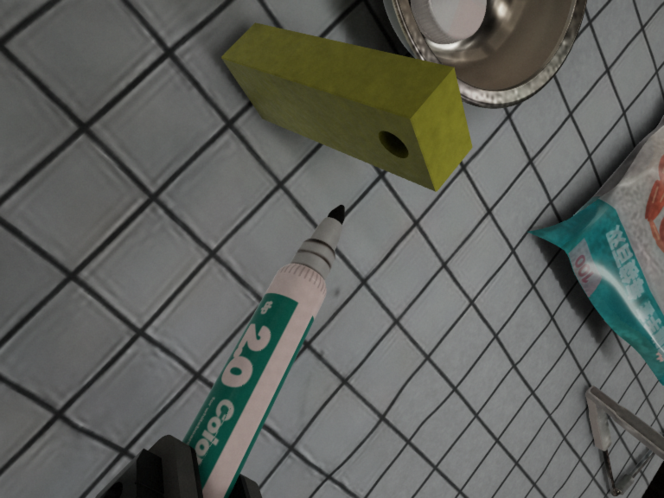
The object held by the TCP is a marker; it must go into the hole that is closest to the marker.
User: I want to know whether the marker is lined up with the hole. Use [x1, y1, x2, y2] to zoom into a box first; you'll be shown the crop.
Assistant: [280, 100, 480, 300]
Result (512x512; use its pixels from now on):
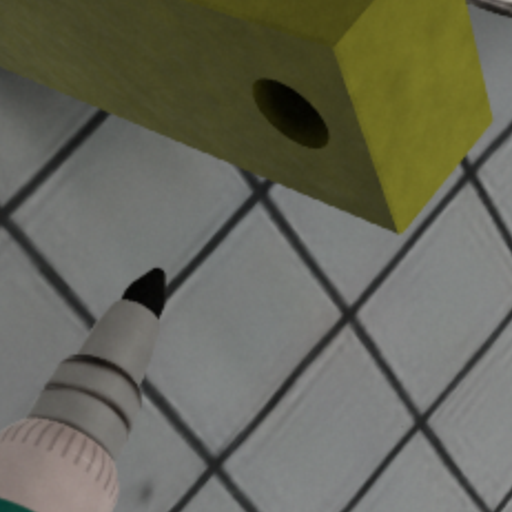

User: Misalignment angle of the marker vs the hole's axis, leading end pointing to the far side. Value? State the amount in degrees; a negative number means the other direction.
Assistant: 19

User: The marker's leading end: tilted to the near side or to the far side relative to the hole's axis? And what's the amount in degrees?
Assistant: far side, 19°

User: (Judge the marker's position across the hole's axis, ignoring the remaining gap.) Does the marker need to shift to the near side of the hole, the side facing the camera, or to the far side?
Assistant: near

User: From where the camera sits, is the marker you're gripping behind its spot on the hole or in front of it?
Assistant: Behind

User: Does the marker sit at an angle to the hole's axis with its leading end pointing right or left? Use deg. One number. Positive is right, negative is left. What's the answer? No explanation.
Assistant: -10

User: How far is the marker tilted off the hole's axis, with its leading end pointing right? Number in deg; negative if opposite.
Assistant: -10

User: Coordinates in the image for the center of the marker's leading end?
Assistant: (159, 270)

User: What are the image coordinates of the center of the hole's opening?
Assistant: (290, 114)

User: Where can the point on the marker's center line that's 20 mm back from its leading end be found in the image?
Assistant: (96, 392)

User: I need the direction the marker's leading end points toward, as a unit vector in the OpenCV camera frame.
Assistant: [0.39, -0.78, 0.49]

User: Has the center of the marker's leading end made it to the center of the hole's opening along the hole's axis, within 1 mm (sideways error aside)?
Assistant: no

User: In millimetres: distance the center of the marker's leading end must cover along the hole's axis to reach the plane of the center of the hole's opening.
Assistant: 27.0 mm

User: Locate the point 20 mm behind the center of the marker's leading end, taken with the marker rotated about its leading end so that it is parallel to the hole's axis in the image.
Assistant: (59, 388)

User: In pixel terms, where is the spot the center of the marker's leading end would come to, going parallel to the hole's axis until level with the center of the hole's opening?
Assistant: (286, 121)
